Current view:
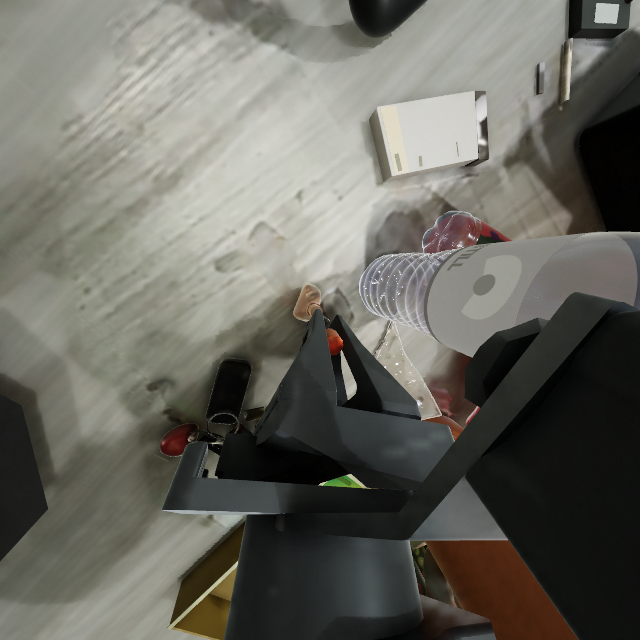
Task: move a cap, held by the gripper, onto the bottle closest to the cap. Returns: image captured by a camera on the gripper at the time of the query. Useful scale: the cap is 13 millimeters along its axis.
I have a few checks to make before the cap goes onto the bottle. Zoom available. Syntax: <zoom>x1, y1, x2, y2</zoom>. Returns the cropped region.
<zoom>290, 260, 390, 360</zoom>
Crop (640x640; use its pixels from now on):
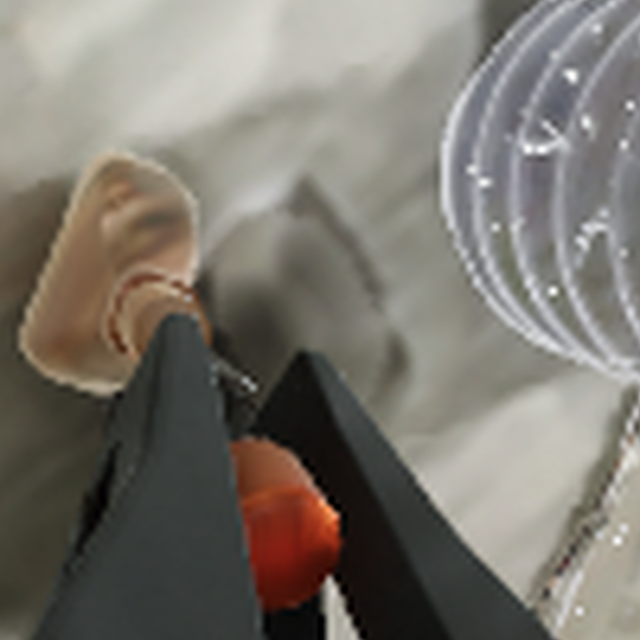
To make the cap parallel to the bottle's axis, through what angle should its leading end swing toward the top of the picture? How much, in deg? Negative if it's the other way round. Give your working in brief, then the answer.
Leading end at [243, 496]
10 mm back along its center line: [269, 538]
If it were straight, that would be at [271, 531]
The difference has a component of 7.3 px toward the bottom of the picture
At about 10.59 px/mm, that's 7.3 / 10.59 = 0.7 mm
Its rear end leans asin(0.7 / 10) = 4° that way, so its leading end points toward the top of the picture
=> -4
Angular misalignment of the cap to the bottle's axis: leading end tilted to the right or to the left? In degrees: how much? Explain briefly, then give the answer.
Leading end at [243, 496]
10 mm back along its center line: [269, 538]
If it were straight, that would be at [271, 531]
The difference has a component of 2.5 px to the left
At about 10.81 px/mm, that's 2.5 / 10.81 = 0.2 mm
Its rear end leans asin(0.2 / 10) = 1° that way, so its leading end points to the right
=> right, 1 deg
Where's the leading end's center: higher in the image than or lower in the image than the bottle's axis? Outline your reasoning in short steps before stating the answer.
Leading end at [243, 496], bottle at [170, 334]
Gap along the axis ≈ 32.0 mm
Pushed straight on, it lands at [173, 413]
Its miss has a component of 78.7 px toward the bottom of the picture
Scale that way ≈ 8.31 px/mm
Offset = 78.7 / 8.31 = 9.5 mm
=> lower
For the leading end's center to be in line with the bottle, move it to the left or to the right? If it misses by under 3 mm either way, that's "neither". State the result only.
neither
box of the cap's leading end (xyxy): [178, 434, 306, 556]
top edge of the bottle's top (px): [170, 294]
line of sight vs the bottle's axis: 17 deg
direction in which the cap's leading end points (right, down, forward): [-0.20, -0.30, 0.93]
